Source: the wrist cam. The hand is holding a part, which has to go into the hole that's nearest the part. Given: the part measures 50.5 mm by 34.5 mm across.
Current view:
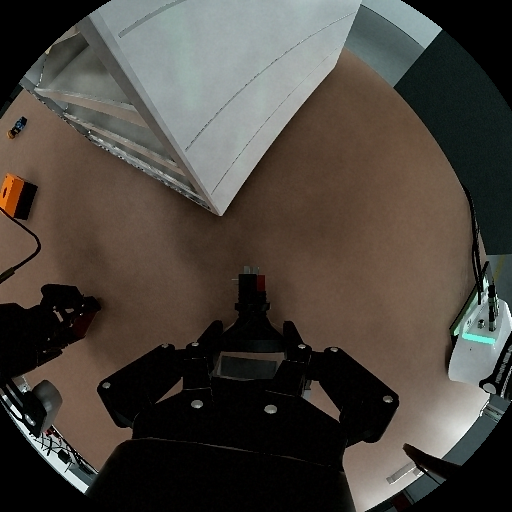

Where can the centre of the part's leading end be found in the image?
x=252, y=345
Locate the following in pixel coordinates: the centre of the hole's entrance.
x=249, y=368
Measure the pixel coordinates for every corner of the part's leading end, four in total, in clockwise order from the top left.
x=226, y=338, x=282, y=339, x=285, y=352, x=217, y=351
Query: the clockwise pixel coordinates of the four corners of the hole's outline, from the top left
x=221, y=355, x=277, y=361, x=282, y=381, x=216, y=374
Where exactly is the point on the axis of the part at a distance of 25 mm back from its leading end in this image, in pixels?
x=252, y=316
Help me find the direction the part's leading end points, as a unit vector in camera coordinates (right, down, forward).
[0.01, 0.99, -0.11]
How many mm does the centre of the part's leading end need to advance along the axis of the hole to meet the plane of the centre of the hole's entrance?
21.9 mm
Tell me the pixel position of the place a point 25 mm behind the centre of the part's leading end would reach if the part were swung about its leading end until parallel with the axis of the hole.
x=256, y=316
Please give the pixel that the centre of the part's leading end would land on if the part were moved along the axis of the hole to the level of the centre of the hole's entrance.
x=249, y=368
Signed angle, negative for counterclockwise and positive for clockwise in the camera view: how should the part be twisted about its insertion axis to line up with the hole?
-6°
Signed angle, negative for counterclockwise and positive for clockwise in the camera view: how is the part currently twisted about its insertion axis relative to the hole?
6°
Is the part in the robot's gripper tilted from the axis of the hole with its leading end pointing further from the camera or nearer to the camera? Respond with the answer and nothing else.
Nearer
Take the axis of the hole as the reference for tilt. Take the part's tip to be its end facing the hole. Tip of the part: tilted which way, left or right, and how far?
8° to the right
